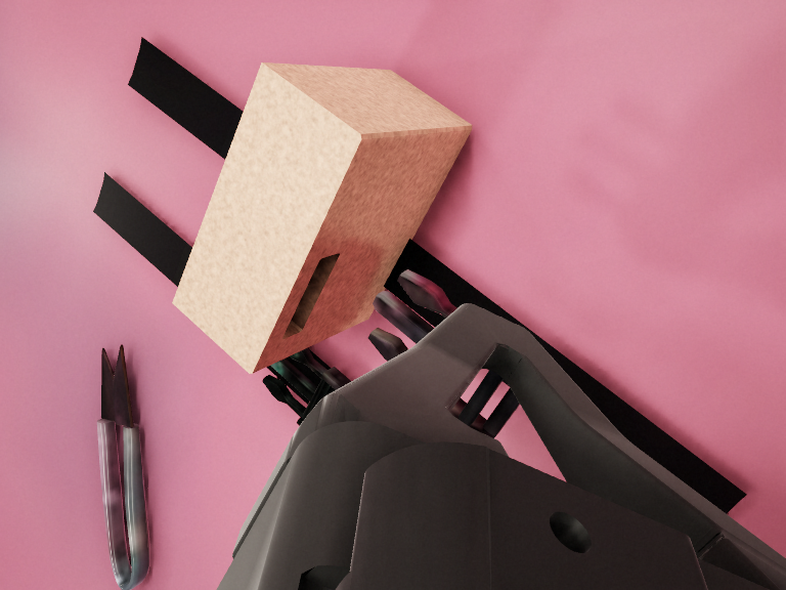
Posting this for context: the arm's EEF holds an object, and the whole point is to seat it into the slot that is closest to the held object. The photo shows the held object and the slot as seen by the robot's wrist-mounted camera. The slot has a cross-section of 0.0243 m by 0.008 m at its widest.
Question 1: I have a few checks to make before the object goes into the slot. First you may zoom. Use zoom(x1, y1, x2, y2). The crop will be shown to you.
zoom(90, 60, 550, 520)
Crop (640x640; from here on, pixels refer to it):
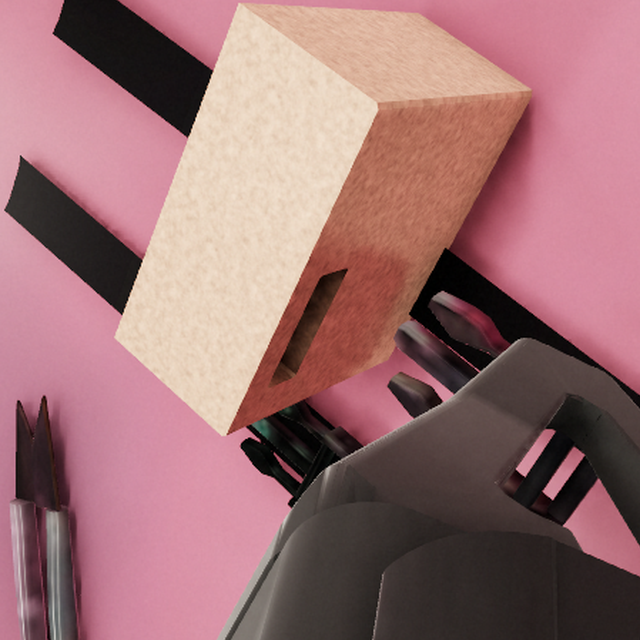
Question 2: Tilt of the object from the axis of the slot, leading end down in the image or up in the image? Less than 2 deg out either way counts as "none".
none
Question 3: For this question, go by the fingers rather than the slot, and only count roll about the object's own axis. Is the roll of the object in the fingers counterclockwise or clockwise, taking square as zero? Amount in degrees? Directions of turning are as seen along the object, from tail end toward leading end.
Counterclockwise, 7 deg
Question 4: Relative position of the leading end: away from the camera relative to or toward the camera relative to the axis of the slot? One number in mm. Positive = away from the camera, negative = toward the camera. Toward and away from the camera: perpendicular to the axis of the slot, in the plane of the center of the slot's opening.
-16.0
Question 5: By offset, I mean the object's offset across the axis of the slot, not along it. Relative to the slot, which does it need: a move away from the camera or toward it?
away
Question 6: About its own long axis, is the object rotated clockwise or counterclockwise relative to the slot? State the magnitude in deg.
Counterclockwise, 7 deg
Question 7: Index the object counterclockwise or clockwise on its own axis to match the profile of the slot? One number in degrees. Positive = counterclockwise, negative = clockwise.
-7
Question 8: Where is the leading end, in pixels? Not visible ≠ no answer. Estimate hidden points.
(401, 329)
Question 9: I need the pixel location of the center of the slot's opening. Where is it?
(307, 329)
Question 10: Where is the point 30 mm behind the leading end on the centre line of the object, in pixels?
(559, 459)
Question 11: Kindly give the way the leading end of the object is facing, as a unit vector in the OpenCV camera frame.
[-0.75, -0.60, 0.28]
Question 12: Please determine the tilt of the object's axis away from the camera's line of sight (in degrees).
73 deg
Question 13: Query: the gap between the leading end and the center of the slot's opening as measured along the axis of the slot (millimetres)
18.1 mm
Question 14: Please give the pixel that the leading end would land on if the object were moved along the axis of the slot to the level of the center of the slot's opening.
(313, 259)
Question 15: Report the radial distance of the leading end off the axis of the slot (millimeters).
18.5 mm
